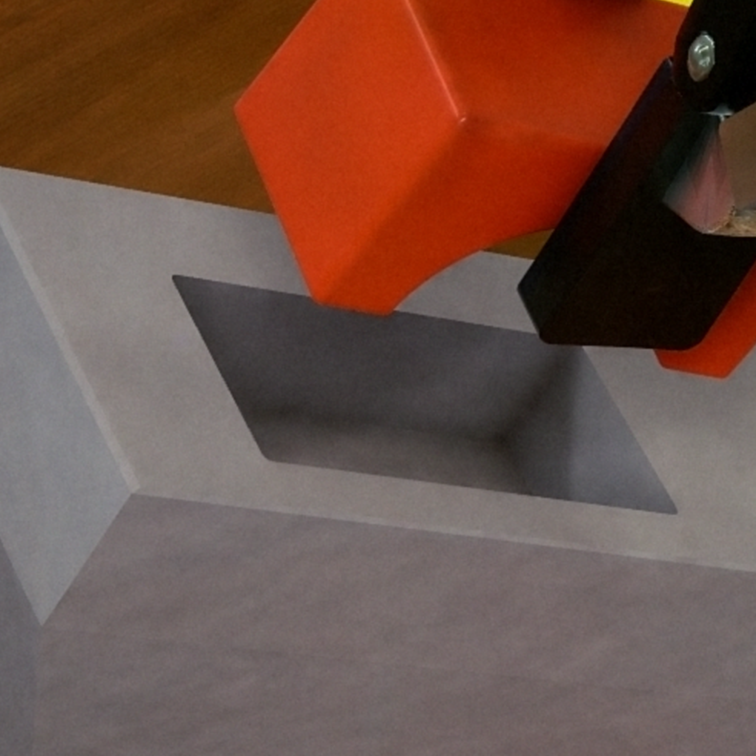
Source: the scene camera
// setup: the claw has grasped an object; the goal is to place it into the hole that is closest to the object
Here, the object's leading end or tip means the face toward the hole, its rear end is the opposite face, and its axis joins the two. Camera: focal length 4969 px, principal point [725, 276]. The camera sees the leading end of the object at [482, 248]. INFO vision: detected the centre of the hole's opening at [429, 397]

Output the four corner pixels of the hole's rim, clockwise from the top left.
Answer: [168, 273], [578, 340], [681, 516], [265, 460]
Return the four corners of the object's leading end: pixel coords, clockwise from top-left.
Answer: [227, 107], [637, 196], [726, 384], [310, 306]
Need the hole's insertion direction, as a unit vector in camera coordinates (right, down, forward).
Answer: [-0.53, 0.72, 0.45]
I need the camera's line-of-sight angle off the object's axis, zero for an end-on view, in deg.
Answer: 59°
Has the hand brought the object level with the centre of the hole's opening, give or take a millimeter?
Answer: No
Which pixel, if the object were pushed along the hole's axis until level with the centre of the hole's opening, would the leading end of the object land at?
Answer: [381, 393]
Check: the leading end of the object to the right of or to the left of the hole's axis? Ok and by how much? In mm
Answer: Left, 5 mm
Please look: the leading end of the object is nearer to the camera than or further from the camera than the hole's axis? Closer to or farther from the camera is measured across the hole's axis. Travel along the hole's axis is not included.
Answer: Nearer
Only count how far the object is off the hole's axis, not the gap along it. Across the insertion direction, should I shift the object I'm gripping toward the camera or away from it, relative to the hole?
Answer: I should shift it away from the camera.
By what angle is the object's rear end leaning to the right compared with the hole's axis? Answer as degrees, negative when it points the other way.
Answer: 5
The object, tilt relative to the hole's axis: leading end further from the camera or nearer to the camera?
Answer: Further
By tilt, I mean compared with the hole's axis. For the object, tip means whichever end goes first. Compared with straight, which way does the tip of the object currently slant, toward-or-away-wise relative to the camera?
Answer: Away from the camera
